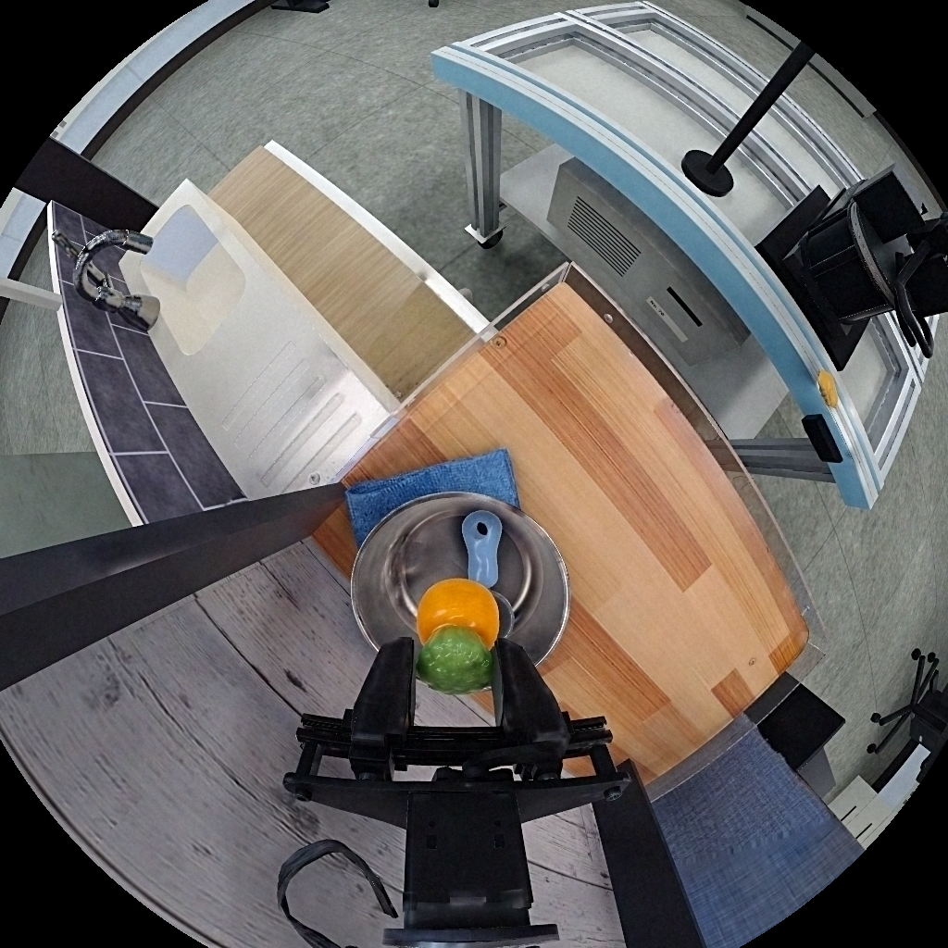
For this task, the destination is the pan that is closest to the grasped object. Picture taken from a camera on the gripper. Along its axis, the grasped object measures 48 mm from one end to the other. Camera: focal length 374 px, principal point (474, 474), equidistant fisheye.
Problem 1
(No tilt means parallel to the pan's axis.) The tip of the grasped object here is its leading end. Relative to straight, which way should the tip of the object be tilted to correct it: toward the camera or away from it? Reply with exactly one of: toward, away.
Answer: away
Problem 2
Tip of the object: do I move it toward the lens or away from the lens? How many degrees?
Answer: Away from the lens, 13°
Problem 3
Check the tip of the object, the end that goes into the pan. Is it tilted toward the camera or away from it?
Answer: Toward the camera
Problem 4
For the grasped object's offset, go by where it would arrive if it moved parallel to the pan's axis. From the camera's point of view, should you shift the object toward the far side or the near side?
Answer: The far side
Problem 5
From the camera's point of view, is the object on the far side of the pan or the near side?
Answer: The near side
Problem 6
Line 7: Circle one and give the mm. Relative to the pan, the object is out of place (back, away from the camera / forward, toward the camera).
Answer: Forward, toward the camera, 1.0 mm
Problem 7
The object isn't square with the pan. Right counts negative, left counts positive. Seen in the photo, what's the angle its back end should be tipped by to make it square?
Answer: 6°
